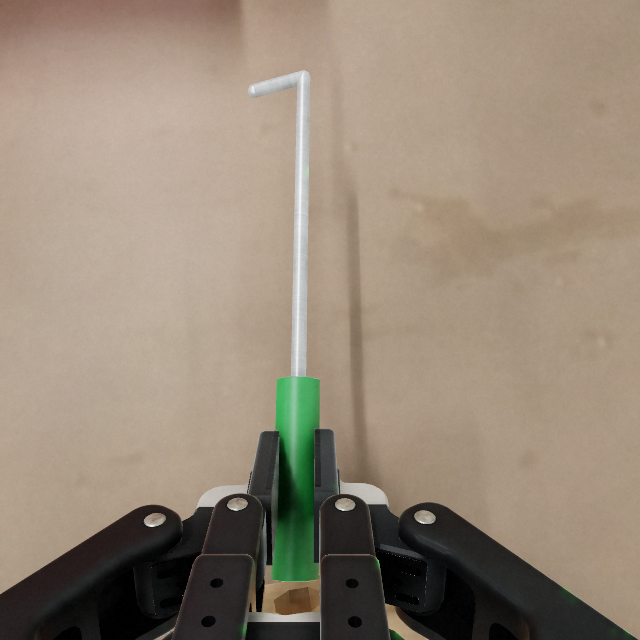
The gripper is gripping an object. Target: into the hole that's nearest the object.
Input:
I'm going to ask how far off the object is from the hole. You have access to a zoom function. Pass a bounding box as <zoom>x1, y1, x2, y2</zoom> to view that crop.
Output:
<zoom>130, 370, 390, 630</zoom>
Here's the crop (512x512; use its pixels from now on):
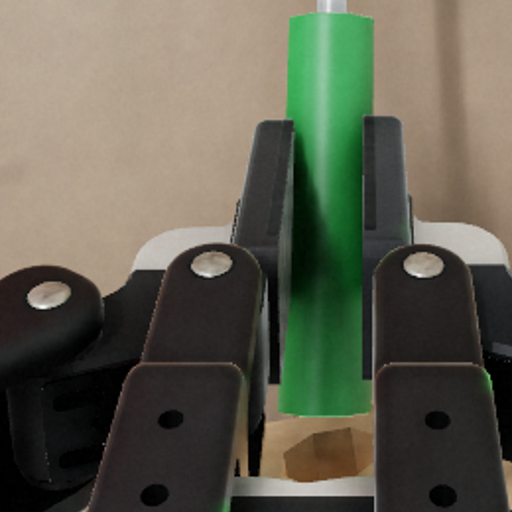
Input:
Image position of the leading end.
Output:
[324, 410]
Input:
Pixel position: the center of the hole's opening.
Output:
[330, 455]
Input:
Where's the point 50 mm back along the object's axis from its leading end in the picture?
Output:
[330, 80]
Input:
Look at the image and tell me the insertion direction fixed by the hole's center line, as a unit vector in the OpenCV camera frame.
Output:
[0.16, 0.99, 0.03]
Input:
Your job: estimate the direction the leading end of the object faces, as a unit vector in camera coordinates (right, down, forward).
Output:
[-0.01, 0.96, -0.29]
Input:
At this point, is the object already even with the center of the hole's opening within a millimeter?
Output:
No
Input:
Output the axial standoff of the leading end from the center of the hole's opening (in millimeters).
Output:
9.0 mm
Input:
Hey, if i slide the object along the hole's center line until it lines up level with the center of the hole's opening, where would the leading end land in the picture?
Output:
[334, 468]
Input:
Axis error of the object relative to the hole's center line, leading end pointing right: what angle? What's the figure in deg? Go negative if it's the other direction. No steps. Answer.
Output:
-11
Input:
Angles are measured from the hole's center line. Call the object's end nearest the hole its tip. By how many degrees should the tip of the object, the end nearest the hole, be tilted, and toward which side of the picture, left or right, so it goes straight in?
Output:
11° to the right
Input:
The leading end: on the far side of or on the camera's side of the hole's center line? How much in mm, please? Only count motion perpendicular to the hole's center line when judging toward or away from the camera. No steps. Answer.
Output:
Camera's side, 4.0 mm
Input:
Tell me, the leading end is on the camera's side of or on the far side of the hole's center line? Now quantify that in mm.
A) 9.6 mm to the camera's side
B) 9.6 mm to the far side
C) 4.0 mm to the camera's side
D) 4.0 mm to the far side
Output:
C
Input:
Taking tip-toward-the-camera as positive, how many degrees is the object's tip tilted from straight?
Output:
18 degrees
